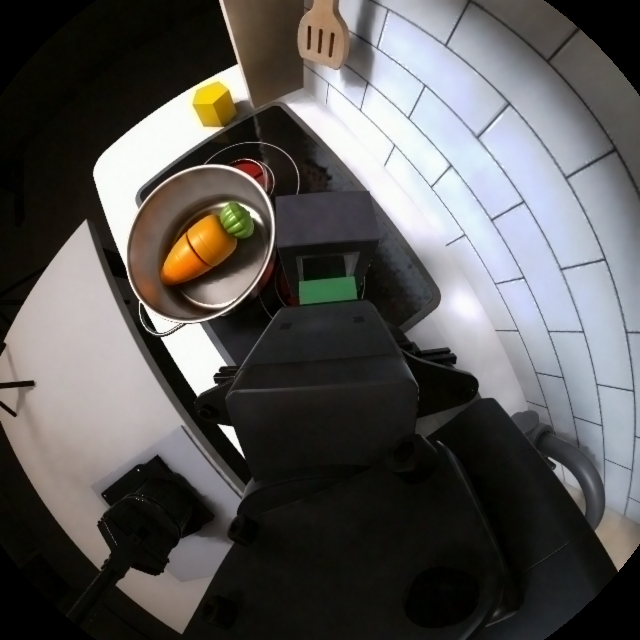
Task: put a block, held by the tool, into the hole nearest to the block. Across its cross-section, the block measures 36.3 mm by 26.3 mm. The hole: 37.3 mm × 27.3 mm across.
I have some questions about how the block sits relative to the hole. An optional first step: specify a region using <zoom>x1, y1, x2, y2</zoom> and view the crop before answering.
<zoom>270, 210, 390, 330</zoom>
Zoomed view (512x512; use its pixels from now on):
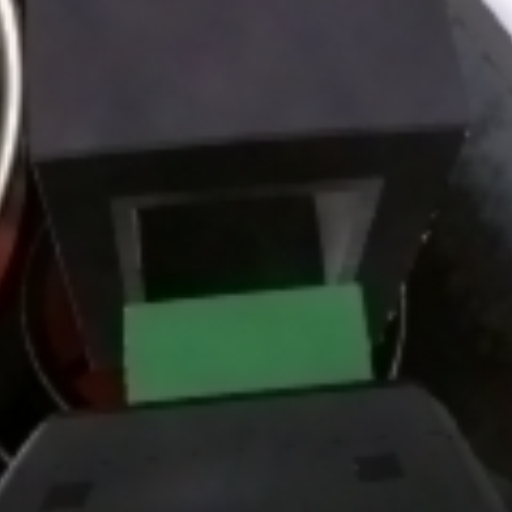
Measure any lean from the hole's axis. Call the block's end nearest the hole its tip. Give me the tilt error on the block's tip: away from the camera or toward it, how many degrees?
Away from the camera, 9°
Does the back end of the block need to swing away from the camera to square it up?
Yes
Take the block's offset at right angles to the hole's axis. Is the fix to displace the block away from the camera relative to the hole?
Yes
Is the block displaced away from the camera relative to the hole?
No
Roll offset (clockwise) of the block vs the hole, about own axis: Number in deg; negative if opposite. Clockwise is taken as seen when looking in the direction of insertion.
-5
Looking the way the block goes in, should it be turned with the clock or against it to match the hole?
With it
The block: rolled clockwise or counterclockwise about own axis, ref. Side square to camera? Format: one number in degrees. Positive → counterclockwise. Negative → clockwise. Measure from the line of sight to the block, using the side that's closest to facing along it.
+1
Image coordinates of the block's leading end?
(252, 367)
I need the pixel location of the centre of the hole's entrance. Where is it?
(242, 263)
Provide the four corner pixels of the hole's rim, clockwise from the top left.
(131, 208), (362, 190), (330, 306), (146, 322)
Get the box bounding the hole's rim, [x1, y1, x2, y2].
[131, 190, 362, 322]
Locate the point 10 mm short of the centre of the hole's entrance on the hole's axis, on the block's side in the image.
(250, 333)
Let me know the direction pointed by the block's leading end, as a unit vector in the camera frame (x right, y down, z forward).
[-0.06, -0.92, 0.38]
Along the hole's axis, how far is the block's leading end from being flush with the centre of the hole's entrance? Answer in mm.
16.2 mm
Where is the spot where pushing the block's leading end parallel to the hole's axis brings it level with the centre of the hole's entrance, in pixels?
(238, 249)
